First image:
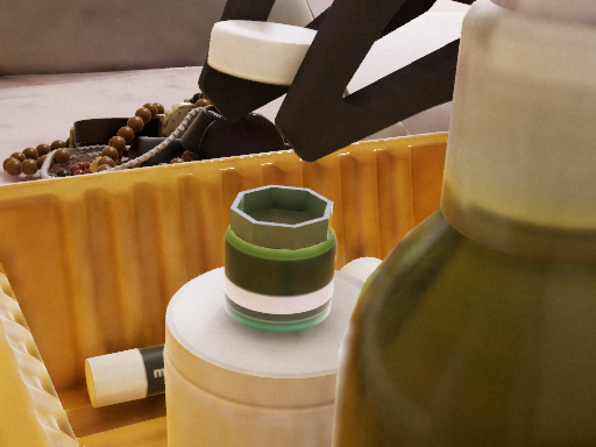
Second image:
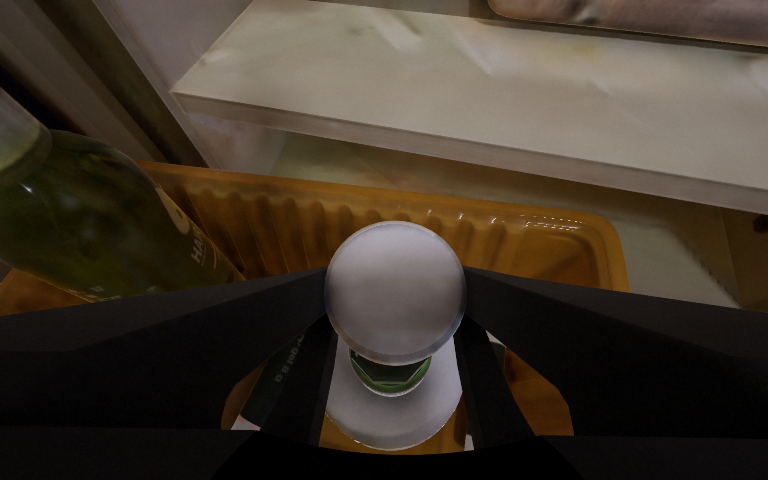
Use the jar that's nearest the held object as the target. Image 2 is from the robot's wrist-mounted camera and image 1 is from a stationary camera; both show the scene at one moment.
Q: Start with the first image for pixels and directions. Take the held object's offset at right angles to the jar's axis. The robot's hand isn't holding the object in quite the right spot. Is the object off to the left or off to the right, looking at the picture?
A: It's off to the left.

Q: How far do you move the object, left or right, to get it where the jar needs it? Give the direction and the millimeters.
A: 3.0 mm right

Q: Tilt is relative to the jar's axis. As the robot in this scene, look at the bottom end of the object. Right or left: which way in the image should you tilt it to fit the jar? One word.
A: right

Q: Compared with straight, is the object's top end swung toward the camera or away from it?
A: The top end is swung away from the camera.

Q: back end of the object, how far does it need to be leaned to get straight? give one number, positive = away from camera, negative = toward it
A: -4.4°
